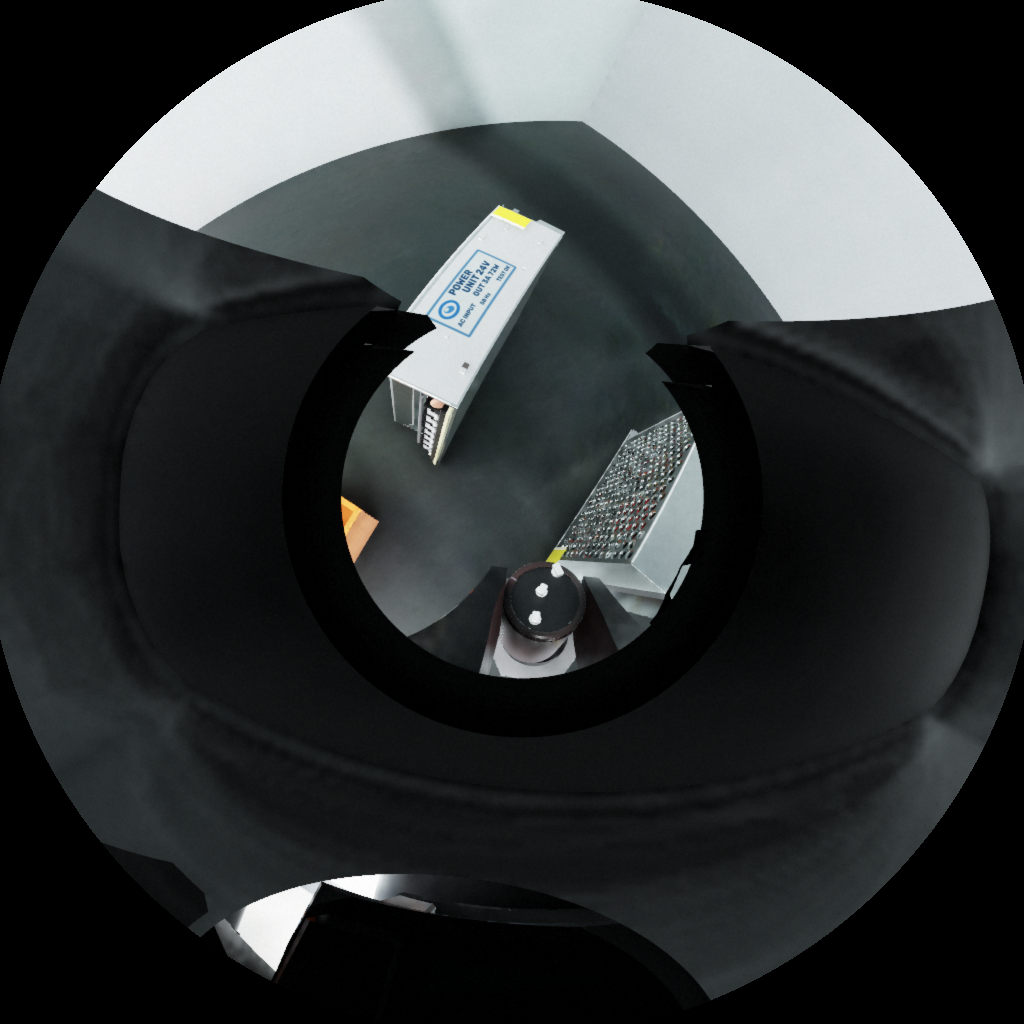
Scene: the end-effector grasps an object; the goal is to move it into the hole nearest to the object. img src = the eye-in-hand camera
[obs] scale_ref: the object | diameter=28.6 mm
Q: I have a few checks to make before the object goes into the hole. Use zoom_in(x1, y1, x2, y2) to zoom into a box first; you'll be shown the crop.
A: zoom_in(450, 560, 600, 710)
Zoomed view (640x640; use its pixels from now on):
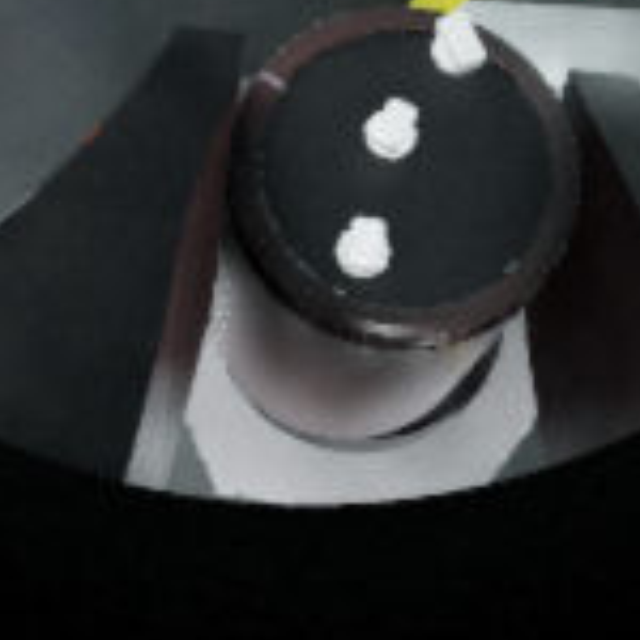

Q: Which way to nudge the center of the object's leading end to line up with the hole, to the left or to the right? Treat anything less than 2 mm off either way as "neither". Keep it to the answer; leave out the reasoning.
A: neither

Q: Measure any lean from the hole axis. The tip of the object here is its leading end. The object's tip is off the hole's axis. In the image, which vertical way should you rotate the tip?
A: Up

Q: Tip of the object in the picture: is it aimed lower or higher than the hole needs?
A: lower

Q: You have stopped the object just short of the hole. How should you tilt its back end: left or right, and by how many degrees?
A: Left, 15°

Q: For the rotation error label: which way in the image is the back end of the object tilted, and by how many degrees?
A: Right, 15°

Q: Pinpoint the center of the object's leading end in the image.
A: [344, 313]

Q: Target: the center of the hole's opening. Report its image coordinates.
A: [356, 307]

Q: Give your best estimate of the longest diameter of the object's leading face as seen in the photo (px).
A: 261 px

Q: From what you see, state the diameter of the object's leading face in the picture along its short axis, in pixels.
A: 248 px

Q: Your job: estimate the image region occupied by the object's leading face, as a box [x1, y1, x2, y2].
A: [213, 190, 473, 440]

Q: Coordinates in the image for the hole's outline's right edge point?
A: [506, 306]

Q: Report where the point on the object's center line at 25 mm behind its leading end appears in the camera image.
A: [371, 250]

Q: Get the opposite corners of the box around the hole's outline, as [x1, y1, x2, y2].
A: [212, 161, 505, 452]

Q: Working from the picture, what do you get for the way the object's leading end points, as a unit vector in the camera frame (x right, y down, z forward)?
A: [-0.05, 0.54, 0.84]

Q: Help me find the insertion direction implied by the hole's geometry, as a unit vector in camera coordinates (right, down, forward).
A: [0.22, 0.26, 0.94]

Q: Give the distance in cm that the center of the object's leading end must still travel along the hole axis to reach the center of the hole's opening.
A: Hard to tell from nearly end-on: about 0.40 to 2.30 cm. A look from the side would help.

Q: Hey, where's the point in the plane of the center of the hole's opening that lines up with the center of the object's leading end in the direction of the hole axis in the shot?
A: [353, 309]

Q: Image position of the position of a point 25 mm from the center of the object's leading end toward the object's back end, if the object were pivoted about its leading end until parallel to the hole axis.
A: [299, 330]

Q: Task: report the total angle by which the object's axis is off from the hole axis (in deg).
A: 23°
